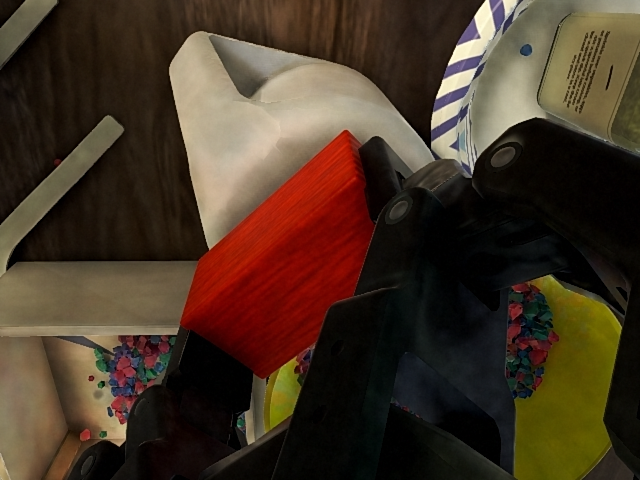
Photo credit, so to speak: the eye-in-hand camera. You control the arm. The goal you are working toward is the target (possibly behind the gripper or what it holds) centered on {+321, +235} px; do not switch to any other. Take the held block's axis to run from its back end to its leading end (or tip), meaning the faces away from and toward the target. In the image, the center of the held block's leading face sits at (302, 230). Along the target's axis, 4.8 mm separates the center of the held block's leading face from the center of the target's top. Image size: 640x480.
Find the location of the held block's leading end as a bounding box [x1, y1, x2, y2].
[197, 126, 414, 312]
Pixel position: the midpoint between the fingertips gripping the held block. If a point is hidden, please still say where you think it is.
(301, 230)
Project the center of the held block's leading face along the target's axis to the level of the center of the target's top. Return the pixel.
(302, 223)
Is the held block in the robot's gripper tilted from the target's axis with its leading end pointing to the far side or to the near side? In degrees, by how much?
7 deg to the near side
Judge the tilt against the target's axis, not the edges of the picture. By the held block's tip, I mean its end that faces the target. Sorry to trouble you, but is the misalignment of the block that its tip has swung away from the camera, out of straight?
No
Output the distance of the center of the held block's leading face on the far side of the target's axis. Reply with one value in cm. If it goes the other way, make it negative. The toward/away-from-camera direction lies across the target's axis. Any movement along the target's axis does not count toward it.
-0.41
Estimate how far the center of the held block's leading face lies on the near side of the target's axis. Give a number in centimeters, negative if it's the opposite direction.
+0.41
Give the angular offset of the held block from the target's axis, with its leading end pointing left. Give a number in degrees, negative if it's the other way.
0
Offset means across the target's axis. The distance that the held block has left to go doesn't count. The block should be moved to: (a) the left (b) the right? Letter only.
b
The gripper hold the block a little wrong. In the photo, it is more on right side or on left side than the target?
Left side
